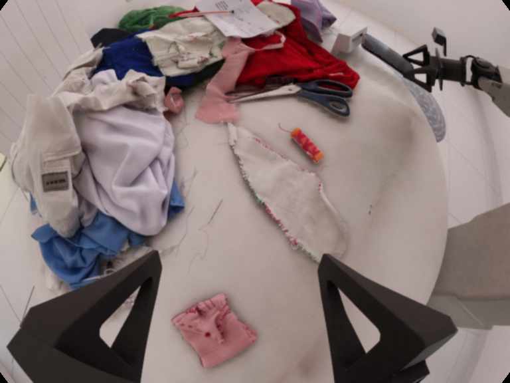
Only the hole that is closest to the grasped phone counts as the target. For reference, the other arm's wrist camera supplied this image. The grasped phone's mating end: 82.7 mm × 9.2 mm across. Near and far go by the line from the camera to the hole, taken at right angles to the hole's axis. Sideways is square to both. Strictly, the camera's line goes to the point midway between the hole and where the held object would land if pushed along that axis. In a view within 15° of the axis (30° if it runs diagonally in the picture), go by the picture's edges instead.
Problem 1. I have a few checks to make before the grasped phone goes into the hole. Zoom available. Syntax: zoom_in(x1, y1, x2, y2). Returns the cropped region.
zoom_in(330, 10, 430, 110)
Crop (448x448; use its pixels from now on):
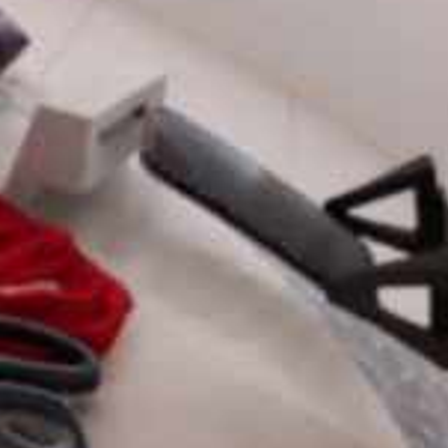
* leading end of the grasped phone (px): (144, 131)
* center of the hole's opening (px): (122, 124)
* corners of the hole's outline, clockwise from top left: (98, 132), (146, 101), (143, 117), (96, 150)
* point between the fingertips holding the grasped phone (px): (325, 249)
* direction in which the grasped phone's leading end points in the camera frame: [-0.90, -0.43, -0.01]
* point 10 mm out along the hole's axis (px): (139, 130)
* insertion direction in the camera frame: [-0.76, -0.51, 0.41]
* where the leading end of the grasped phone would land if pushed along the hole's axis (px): (122, 124)
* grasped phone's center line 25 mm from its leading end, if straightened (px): (187, 145)
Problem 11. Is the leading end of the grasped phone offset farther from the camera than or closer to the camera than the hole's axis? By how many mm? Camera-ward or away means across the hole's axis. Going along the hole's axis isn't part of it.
Unclear from this view: somewhere between 21.0 mm closer and 4.0 mm farther. A closer look or another angle would help.
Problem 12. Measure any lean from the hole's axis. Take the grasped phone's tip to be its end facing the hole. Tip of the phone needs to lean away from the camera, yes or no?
Yes
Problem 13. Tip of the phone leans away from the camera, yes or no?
No
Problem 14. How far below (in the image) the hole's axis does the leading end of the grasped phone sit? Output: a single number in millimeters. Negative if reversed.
-0.2
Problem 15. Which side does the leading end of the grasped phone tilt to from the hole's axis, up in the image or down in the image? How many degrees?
13 degrees up
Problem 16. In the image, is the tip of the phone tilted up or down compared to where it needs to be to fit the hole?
up
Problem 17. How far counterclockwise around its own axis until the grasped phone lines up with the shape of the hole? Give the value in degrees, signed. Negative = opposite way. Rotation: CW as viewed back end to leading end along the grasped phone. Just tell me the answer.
-6
